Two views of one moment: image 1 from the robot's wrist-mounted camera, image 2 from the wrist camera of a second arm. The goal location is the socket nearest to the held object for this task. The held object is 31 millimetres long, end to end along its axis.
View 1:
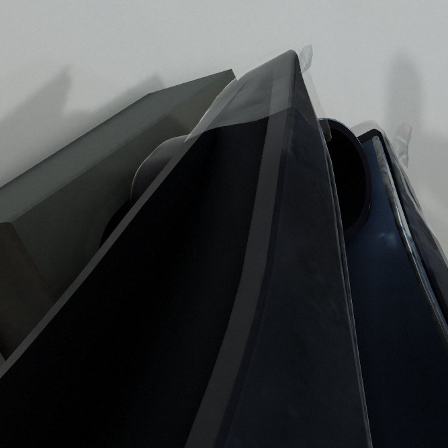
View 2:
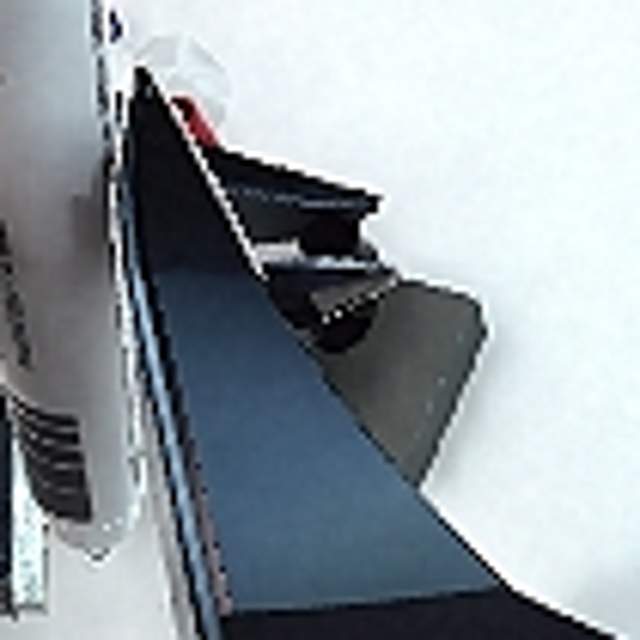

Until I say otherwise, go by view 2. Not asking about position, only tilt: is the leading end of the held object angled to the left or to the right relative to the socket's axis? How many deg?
0°

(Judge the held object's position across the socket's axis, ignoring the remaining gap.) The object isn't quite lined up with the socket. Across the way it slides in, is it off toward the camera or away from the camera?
away

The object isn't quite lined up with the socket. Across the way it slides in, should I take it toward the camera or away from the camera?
toward
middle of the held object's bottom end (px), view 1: [172, 195]
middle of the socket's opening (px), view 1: [153, 252]
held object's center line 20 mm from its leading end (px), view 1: [271, 181]
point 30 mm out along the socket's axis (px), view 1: [300, 241]
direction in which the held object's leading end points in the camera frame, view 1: [-0.73, 0.18, 0.66]
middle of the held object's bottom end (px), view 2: [357, 287]
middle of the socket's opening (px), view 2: [341, 318]
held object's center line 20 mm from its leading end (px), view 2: [341, 254]
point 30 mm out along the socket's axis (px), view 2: [315, 271]
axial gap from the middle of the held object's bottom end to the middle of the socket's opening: 6.8 mm
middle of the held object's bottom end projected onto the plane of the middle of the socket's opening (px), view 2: [362, 297]
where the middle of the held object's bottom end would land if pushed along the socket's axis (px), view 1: [144, 199]
